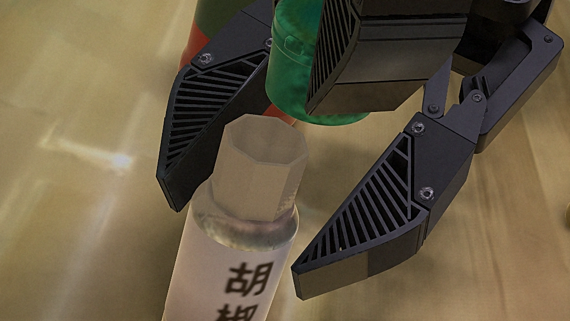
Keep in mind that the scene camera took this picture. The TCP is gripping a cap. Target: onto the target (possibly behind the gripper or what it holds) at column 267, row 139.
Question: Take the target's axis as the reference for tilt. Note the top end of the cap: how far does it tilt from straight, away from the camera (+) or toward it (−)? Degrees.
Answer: -3°
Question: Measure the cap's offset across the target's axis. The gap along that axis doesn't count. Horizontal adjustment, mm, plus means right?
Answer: -11 mm
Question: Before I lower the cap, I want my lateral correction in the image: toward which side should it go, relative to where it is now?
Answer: The left.
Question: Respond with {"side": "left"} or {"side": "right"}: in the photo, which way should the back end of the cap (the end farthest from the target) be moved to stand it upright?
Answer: {"side": "right"}
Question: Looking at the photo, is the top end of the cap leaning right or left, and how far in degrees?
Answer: Left, 6°
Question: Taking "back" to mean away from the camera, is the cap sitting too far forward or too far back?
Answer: too far forward
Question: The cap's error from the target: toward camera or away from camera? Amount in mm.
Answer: Toward camera, 1 mm.
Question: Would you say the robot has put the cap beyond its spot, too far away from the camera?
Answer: No
